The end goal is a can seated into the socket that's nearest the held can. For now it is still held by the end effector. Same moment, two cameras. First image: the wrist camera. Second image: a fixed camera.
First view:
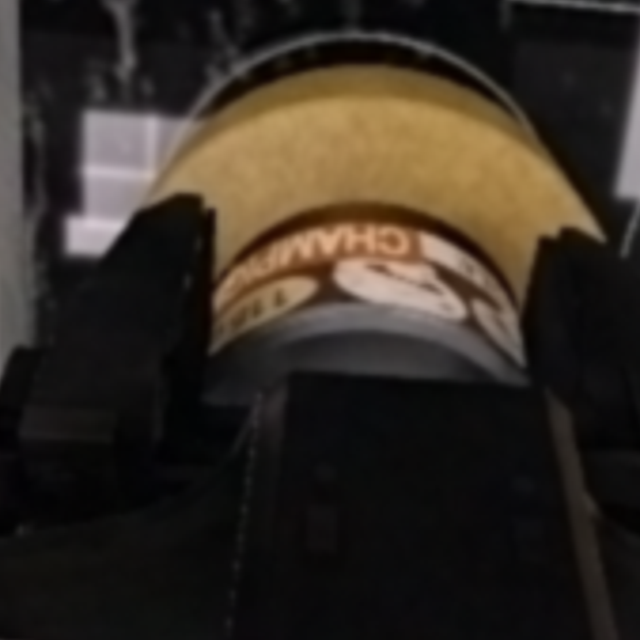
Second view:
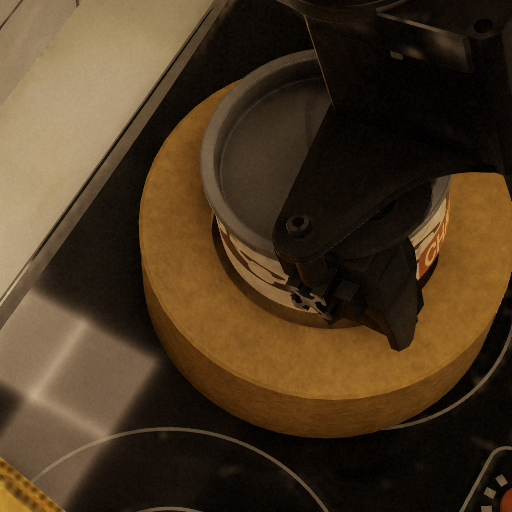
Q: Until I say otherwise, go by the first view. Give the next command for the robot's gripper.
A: Swing the can's rear end 8.0 degrees to the near side, pivoting on its leading end. Move the can 0.7 mm right and 0.9 mm to the far side. Then slide it straight in.

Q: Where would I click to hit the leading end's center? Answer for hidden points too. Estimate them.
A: (359, 366)

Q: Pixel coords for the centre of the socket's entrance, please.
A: (362, 356)

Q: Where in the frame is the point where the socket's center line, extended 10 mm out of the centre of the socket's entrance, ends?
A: (362, 381)

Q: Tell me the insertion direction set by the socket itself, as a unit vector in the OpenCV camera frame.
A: [0.00, -0.31, 0.95]

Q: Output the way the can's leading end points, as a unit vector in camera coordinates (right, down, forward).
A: [-0.02, -0.44, 0.90]

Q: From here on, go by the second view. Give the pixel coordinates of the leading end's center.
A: (333, 211)

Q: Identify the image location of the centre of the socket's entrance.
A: (327, 221)

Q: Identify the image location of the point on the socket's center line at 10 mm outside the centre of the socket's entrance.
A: (330, 204)

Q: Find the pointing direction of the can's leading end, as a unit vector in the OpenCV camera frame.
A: [0.10, 0.47, 0.87]

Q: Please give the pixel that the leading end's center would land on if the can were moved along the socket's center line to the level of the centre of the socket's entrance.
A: (331, 220)

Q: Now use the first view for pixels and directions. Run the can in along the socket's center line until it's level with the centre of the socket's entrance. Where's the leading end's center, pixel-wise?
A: (359, 352)
